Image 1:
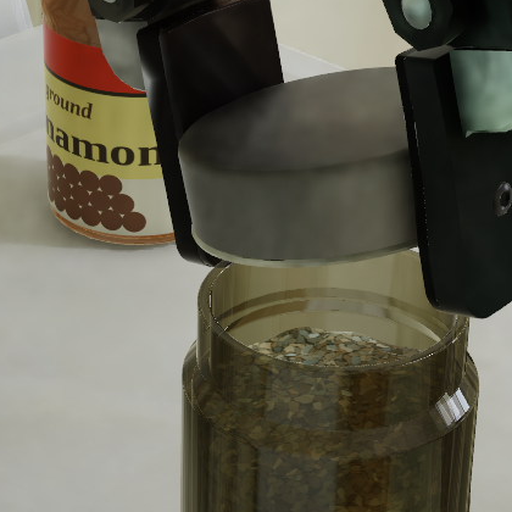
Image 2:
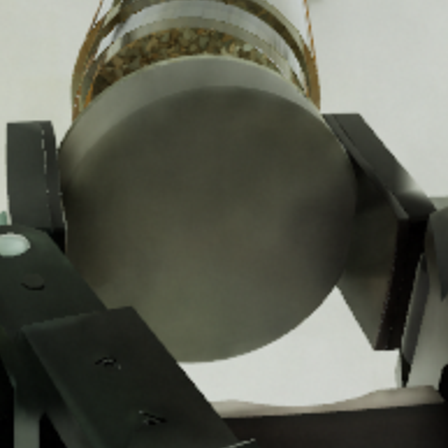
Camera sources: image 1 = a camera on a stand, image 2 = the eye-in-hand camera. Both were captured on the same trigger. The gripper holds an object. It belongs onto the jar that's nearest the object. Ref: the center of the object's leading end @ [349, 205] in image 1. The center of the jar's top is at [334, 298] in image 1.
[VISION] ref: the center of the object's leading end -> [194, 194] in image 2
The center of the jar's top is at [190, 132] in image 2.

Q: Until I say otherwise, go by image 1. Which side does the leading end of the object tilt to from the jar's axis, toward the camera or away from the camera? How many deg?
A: 7° toward

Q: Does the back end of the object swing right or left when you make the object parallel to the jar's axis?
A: right
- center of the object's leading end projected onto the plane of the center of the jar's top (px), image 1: [345, 284]
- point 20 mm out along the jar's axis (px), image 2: [182, 191]
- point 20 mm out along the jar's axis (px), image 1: [339, 174]

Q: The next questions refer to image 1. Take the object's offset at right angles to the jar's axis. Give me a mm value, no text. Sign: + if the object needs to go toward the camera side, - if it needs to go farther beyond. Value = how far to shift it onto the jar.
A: 4.2

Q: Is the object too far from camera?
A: Yes
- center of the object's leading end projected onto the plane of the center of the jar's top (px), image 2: [198, 157]
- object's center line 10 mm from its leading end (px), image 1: [337, 139]
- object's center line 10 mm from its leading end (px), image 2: [207, 225]
